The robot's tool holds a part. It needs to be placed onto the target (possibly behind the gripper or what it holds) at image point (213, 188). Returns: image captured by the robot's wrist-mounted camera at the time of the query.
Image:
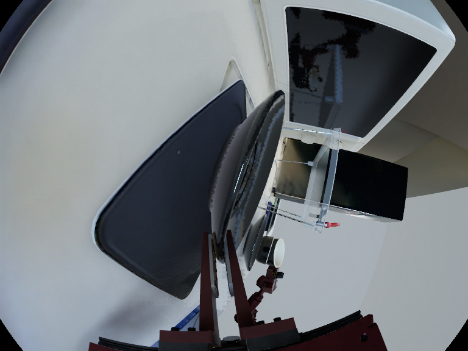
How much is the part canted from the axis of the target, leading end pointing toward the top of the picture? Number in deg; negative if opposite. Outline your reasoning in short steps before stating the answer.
Leading end at (230, 169)
20 mm back along its center line: (251, 177)
If it were straight, that would be at (252, 174)
The difference has a component of 2.4 px toward the bottom of the picture
At about 1.15 px/mm, that's 2.4 / 1.15 = 2.1 mm
Its rear end leans asin(2.1 / 20) = 6° that way, so its leading end points toward the top of the picture
=> 6
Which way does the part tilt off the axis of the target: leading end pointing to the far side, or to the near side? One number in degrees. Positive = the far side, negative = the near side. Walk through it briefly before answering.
If it were straight, the part would be seen about 71° from end-on
It's seen about 74° from end-on
Its rear end leans 74 - 71 = 3° to the far side, so its leading end points to the near side
=> -3
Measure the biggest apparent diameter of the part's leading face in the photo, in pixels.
95
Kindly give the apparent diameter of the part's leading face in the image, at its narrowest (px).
27
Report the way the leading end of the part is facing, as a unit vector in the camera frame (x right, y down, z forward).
[-0.91, -0.32, 0.25]
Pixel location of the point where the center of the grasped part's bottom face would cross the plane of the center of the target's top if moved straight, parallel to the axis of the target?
(219, 167)
